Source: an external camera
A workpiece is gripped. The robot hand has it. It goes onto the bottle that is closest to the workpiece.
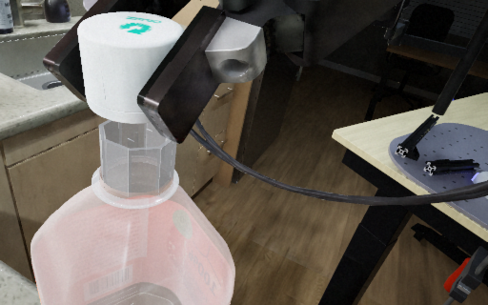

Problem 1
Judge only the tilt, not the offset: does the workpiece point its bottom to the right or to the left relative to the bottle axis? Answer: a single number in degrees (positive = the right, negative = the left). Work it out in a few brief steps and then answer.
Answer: Bottom at (140, 97)
20 mm back along its center line: (134, 38)
If it were straight, that would be at (141, 36)
The difference has a component of 7.0 px to the left
At about 3.52 px/mm, that's 7.0 / 3.52 = 2.0 mm
Its rear end leans asin(2.0 / 20) = 6° that way, so its bottom points to the right
Answer: 6
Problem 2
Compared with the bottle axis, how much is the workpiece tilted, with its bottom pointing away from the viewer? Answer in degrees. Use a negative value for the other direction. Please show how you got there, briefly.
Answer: If it were straight, the workpiece would be seen about 66° from end-on
It's seen about 61° from end-on
Its rear end leans 66 - 61 = 5° toward the viewer, so its bottom points away from the viewer
Answer: 5
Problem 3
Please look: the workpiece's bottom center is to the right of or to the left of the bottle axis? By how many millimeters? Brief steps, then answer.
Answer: Bottom at (140, 97), bottle at (138, 130)
Gap along the axis ≈ 12.8 mm
Pushed straight on, it lands at (139, 130)
Its miss has a component of 0.9 px to the right
Scale that way ≈ 2.95 px/mm
Offset = 0.9 / 2.95 = 0.3 mm
Answer: Right, 0.3 mm
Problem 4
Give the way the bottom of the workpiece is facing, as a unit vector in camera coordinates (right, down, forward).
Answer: [-0.12, 0.78, 0.62]
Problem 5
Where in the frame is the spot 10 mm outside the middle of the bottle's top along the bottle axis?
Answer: (139, 104)
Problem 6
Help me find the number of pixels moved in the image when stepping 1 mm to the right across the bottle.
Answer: 3.0
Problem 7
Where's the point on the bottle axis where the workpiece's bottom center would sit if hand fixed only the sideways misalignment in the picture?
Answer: (139, 97)
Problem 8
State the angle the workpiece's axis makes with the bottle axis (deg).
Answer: 8 degrees
